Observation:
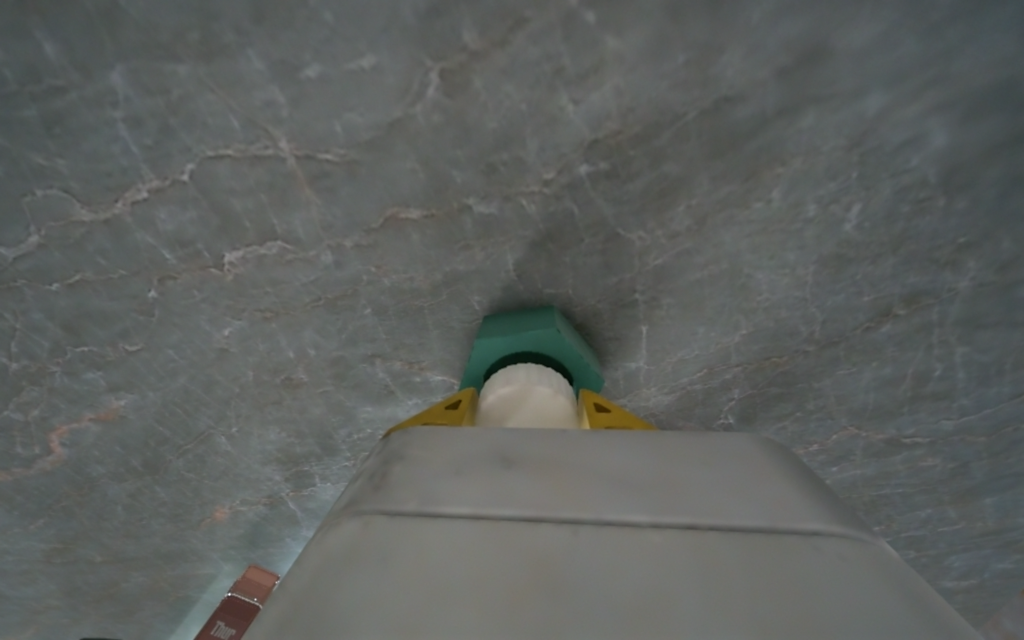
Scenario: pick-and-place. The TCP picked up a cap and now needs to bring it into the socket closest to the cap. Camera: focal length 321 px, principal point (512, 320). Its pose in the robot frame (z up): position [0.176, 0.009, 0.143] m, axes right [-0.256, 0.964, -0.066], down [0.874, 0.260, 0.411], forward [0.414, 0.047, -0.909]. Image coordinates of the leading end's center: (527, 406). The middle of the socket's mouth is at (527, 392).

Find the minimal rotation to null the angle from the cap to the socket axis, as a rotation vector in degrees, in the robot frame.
[0, 3, 0]
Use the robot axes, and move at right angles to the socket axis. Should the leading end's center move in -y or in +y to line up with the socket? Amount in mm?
-y, 0.5 mm
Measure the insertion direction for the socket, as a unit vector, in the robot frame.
[0.00, 0.00, -1.00]
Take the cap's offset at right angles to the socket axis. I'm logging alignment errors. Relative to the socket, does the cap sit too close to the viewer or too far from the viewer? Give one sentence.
It sits too far from the viewer.
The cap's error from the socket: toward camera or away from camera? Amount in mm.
Away from camera, 1.9 mm.
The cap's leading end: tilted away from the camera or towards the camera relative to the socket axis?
away
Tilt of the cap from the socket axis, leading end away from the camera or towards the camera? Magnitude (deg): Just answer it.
away, 3°
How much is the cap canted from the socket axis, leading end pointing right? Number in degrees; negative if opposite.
-1
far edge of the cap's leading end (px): (525, 444)
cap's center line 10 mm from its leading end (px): (527, 421)
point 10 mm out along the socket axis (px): (527, 407)
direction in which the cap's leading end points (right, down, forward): [0.05, -0.36, 0.93]
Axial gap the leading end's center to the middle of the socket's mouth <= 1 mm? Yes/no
no
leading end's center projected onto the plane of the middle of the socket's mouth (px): (527, 396)
